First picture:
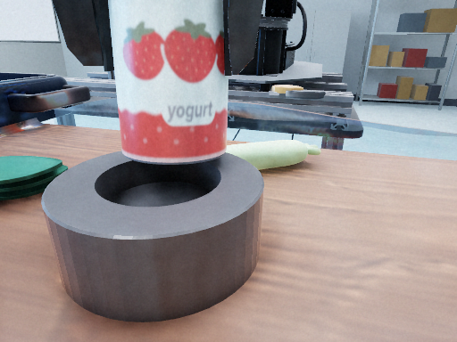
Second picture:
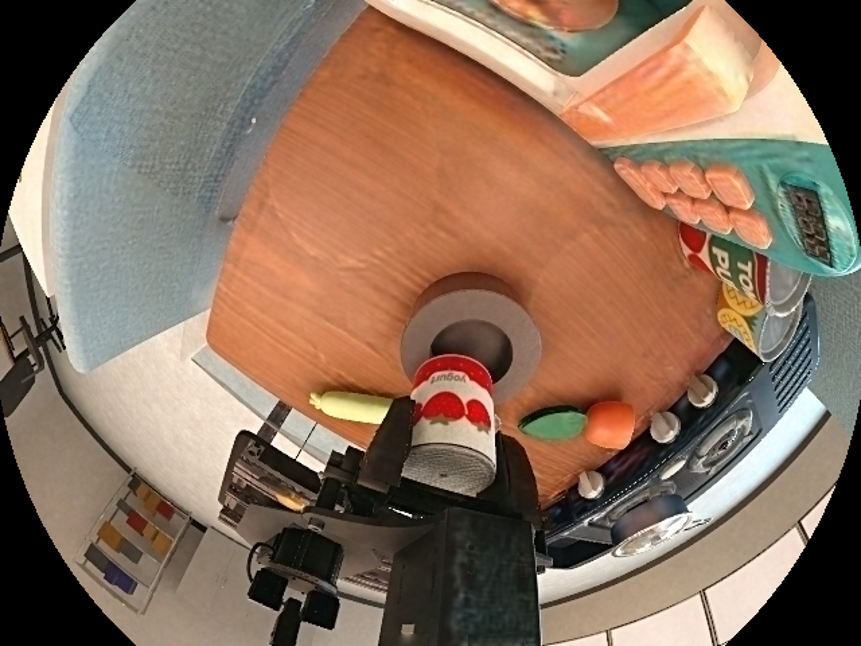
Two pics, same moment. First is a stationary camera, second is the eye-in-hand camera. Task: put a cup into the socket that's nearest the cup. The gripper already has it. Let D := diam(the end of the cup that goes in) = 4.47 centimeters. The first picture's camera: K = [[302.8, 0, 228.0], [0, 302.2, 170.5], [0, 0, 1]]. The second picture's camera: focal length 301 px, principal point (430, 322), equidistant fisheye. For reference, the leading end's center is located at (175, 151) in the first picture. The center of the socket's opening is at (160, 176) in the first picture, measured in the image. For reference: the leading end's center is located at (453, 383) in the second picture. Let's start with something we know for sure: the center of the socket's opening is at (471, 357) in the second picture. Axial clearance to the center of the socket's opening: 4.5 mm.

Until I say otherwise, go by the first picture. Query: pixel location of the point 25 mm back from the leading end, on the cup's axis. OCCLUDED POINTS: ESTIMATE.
(173, 92)

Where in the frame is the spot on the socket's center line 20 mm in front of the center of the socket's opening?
(156, 126)

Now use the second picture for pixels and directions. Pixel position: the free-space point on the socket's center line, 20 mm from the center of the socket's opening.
(472, 379)

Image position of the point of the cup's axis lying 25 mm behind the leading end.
(450, 416)

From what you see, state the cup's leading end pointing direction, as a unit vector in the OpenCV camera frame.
[0.12, -0.52, 0.85]

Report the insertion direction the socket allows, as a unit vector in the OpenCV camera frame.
[0.08, -0.45, 0.89]

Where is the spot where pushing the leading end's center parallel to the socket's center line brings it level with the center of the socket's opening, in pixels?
(453, 379)

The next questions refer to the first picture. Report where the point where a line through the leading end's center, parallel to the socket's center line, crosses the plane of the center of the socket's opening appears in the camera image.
(176, 160)

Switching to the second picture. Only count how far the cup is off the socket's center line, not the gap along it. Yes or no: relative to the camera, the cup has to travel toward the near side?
Yes

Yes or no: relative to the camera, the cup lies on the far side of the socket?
Yes

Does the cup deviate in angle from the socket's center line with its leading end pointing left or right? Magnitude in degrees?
right, 2.4 degrees

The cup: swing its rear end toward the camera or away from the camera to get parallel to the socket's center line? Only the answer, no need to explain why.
toward

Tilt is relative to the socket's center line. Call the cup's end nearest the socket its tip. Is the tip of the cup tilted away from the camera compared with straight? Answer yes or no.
no

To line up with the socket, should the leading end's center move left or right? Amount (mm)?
right, 11 mm
